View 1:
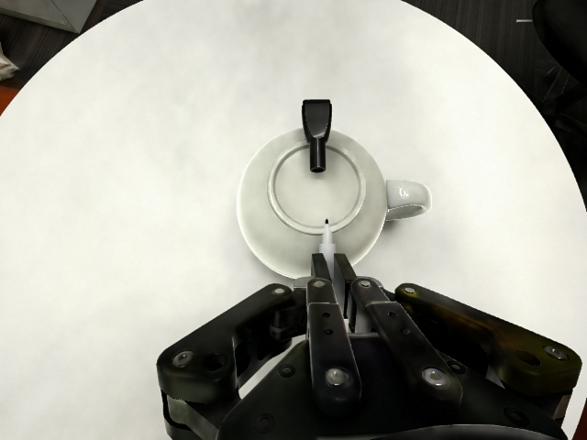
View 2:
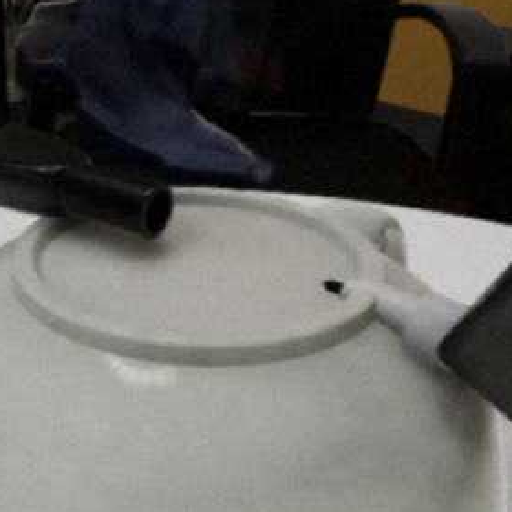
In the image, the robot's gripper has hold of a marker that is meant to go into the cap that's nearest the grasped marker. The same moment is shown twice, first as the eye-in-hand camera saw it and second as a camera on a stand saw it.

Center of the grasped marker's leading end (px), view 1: (326, 217)
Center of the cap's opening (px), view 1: (317, 170)
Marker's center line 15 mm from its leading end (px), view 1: (327, 241)
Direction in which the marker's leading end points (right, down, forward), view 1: [0.00, -1.00, 0.10]
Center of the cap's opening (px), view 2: (157, 212)
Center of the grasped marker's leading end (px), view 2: (321, 281)
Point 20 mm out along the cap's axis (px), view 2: (259, 241)
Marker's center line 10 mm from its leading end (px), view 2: (379, 305)
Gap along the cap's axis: 29 mm
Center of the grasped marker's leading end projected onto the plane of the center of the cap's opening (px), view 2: (173, 236)
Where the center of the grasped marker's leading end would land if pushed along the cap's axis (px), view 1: (325, 174)
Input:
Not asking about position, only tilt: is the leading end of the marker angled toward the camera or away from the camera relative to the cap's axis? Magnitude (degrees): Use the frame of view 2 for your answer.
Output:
2.7 degrees toward
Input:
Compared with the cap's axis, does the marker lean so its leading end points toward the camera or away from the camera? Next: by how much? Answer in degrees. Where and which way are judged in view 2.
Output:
2.7 degrees toward
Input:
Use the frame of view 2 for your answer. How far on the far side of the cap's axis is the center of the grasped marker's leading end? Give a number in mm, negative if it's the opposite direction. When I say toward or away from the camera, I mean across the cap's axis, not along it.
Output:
8
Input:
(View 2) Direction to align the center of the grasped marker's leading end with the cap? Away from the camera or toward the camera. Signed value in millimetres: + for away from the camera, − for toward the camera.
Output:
-8
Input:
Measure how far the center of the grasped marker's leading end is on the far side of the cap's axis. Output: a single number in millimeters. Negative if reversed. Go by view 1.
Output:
7
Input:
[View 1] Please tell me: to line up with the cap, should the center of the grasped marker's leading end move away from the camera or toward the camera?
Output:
Toward
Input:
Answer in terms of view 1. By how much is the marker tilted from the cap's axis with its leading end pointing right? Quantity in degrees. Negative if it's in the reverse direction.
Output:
0.7
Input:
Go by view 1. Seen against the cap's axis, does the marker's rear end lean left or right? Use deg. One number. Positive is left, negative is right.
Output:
0.7
